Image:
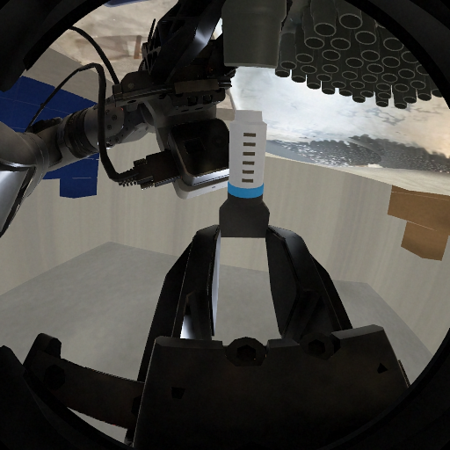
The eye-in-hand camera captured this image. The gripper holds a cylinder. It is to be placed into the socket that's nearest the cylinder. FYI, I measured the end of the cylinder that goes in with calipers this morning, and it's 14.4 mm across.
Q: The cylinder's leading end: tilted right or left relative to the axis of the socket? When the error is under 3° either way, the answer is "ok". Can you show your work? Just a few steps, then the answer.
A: Leading end at (248, 110)
50 mm back along its center line: (243, 221)
If it were straight, that would be at (243, 212)
The difference has a component of 0.8 px right
At about 2.06 px/mm, that's 0.8 / 2.06 = 0.4 mm
Its rear end leans asin(0.4 / 50) = 0° that way
Answer: ok
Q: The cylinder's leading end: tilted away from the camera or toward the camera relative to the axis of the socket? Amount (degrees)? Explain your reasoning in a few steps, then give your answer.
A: If it were straight, the cylinder would be seen about 101° from end-on
It's seen about 92° from end-on
Its rear end leans 101 - 92 = 9° toward the camera, so its leading end points away from the camera
Answer: 9° away
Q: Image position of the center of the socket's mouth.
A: (250, 66)
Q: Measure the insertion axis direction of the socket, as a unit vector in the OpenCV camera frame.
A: [0.00, -0.74, -0.67]
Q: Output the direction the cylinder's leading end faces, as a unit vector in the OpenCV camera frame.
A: [0.00, -0.84, -0.55]
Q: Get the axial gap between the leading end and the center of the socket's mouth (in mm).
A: 17.6
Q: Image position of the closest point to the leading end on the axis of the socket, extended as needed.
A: (249, 106)
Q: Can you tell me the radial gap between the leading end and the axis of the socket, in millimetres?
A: 8.3
